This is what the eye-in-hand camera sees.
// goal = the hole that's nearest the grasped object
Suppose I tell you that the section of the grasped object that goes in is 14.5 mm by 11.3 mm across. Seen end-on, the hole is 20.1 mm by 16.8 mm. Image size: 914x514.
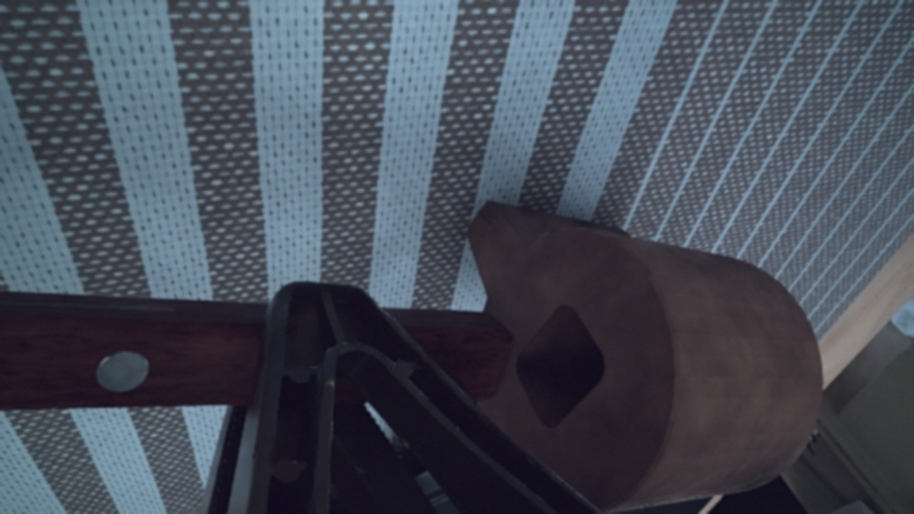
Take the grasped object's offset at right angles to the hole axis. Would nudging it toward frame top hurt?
Yes

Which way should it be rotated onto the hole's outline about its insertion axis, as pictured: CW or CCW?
CW

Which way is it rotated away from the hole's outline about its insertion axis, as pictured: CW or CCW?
CCW

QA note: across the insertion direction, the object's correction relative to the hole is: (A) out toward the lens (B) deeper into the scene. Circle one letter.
A

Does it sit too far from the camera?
Yes.

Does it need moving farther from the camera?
No.
